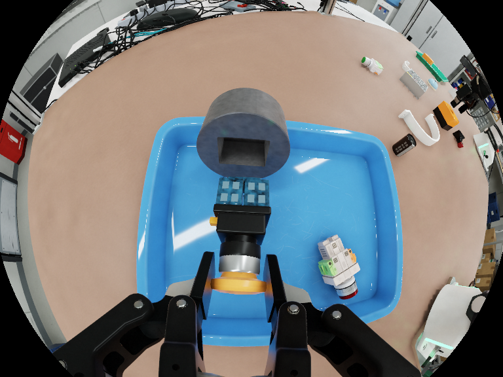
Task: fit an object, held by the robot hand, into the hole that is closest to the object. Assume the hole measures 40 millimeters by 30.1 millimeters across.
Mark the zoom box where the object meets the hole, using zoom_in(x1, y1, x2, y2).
zoom_in(120, 130, 350, 360)
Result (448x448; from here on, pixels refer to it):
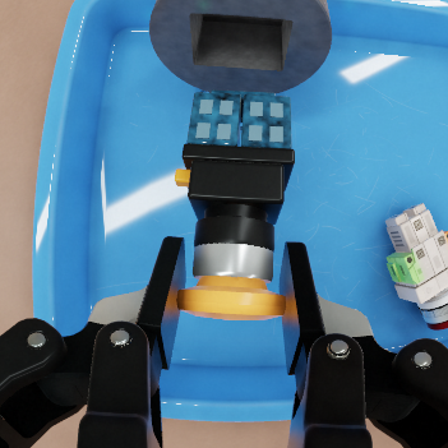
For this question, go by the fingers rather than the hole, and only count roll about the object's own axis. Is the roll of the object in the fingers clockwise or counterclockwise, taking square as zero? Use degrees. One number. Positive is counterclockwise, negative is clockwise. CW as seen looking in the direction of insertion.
+2
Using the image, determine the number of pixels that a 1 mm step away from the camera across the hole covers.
1.7
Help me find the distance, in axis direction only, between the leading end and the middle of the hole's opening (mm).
22.6 mm
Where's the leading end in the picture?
(242, 102)
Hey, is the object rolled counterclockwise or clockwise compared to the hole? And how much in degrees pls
Counterclockwise, 2°
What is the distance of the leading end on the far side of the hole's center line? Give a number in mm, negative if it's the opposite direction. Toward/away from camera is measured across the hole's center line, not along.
+9.7
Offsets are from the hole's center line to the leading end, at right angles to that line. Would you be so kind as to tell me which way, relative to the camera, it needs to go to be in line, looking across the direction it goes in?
Toward the camera
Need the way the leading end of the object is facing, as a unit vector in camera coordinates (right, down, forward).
[0.03, -0.84, 0.55]
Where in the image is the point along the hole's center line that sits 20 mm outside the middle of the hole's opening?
(236, 81)
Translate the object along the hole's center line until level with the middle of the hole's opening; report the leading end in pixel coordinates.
(245, 60)
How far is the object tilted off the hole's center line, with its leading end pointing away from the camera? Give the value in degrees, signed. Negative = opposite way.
-1
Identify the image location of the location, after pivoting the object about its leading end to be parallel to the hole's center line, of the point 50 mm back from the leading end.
(235, 228)
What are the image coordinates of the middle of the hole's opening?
(239, 43)
